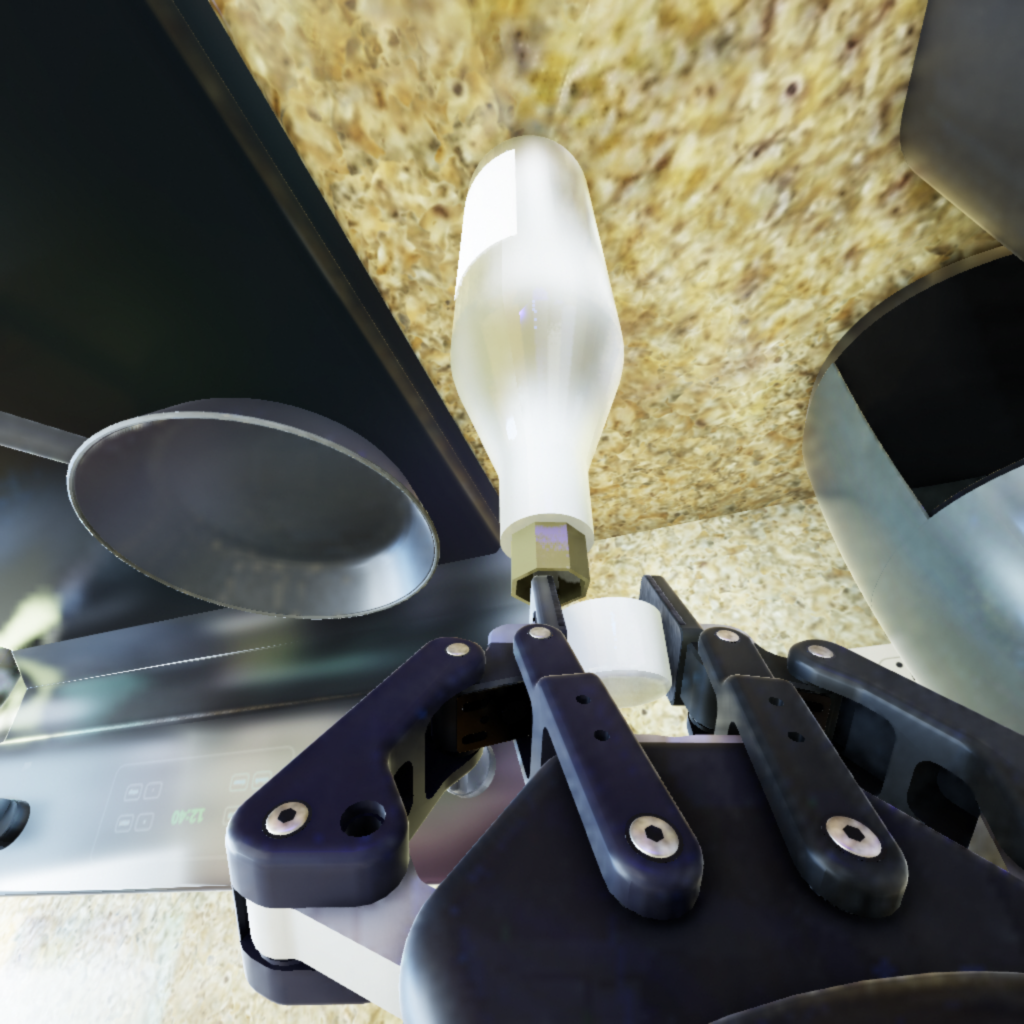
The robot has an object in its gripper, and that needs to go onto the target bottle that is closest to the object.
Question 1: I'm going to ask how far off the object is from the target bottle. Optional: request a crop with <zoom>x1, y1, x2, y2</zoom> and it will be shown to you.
<zoom>440, 470, 790, 820</zoom>
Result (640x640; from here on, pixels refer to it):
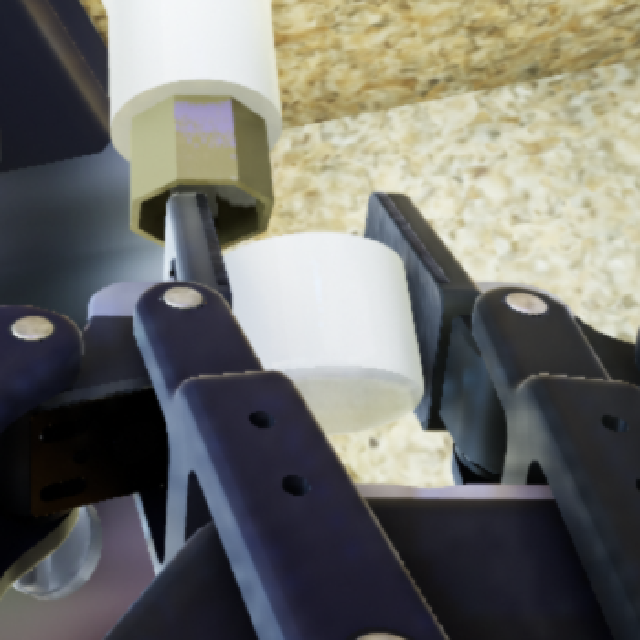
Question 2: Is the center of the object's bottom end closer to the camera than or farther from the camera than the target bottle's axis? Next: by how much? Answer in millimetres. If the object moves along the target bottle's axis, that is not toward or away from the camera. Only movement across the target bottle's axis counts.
2.5 mm closer
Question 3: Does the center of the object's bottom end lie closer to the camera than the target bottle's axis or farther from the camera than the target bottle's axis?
closer
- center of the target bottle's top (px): [200, 216]
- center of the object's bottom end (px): [303, 279]
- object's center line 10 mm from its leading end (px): [310, 341]
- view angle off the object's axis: 65°
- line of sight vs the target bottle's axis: 60°
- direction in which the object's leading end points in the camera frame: [-0.01, -0.80, 0.61]
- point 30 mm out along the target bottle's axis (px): [211, 393]
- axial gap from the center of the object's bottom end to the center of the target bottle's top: 13.9 mm
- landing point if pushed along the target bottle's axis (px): [293, 202]
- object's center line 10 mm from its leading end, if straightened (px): [310, 341]
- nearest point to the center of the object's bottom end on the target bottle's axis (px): [205, 293]
